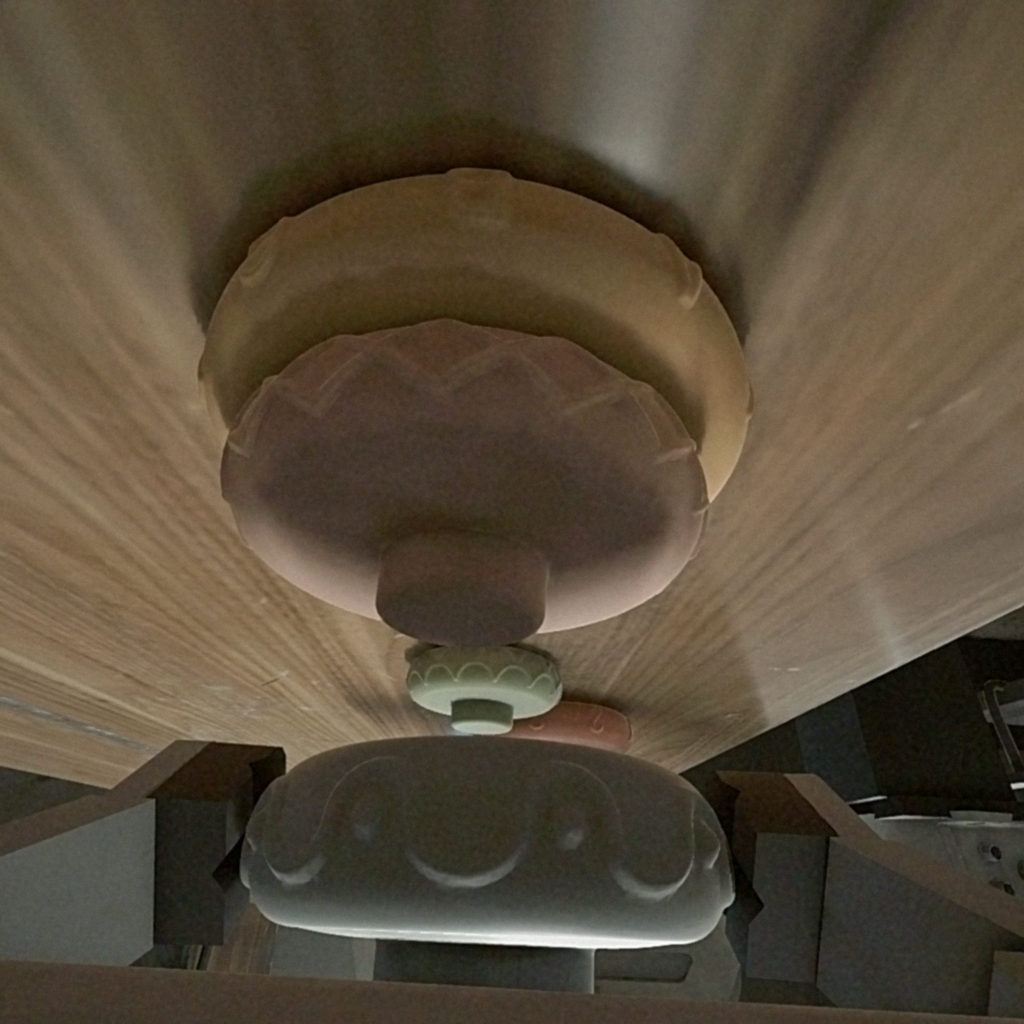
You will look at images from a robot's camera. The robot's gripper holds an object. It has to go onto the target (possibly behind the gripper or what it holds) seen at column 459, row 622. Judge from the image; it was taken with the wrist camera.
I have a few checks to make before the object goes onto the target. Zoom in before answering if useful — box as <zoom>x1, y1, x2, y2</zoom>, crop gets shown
<zoom>170, 484, 710, 1024</zoom>
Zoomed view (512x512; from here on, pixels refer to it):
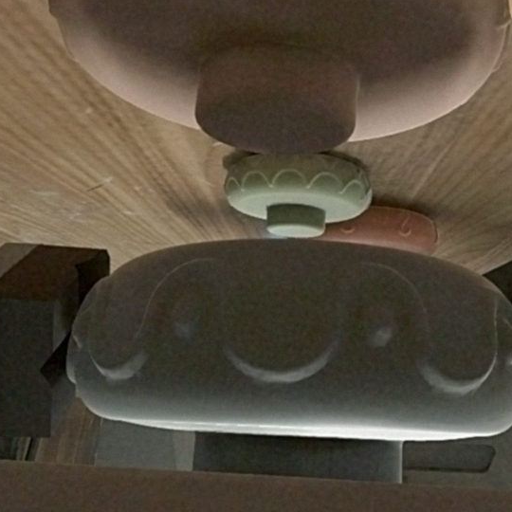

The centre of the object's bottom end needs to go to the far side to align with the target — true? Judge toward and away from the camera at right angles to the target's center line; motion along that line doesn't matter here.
no

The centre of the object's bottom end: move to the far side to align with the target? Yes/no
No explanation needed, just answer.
no

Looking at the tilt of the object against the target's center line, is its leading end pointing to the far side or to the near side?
far side

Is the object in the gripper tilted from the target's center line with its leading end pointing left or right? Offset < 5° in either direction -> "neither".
neither

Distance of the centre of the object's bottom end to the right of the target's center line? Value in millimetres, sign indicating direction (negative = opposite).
7

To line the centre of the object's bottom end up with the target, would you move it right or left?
left
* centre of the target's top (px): (274, 131)
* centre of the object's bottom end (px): (306, 284)
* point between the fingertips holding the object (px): (307, 298)
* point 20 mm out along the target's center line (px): (261, 266)
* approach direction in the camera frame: [0.04, -0.85, 0.53]
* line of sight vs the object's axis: 78.9°
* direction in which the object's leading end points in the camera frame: [0.04, -0.80, 0.60]

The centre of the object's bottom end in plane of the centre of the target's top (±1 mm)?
no
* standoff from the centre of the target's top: 21 mm
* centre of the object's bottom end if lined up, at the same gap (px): (260, 276)
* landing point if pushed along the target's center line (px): (314, 148)
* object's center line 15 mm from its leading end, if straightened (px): (299, 406)
